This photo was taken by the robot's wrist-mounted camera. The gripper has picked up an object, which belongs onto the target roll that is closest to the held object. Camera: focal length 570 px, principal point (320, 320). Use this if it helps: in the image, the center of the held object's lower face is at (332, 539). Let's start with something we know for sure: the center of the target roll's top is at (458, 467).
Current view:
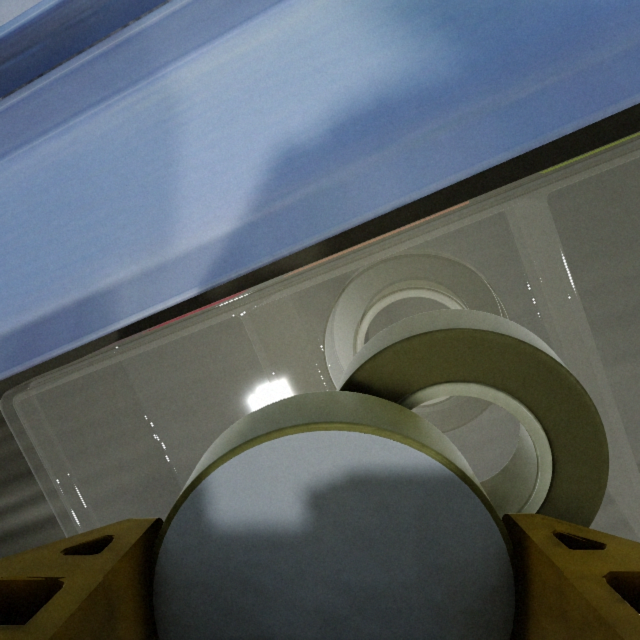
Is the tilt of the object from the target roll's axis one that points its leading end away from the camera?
Yes
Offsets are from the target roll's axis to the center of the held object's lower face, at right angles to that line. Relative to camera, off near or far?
Far
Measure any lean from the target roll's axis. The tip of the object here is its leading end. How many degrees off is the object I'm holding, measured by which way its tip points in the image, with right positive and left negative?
-7.8°
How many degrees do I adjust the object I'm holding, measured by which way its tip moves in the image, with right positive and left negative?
7.8°
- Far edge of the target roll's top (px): (449, 590)
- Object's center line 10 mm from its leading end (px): (332, 571)
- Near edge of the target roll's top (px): (469, 328)
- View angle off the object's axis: 29.2 degrees
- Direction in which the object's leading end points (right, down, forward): [0.02, -0.14, 0.99]
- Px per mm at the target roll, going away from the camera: 4.8
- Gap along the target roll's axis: 14 mm
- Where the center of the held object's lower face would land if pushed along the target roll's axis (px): (342, 496)
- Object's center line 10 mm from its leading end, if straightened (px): (324, 575)
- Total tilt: 9.3 degrees
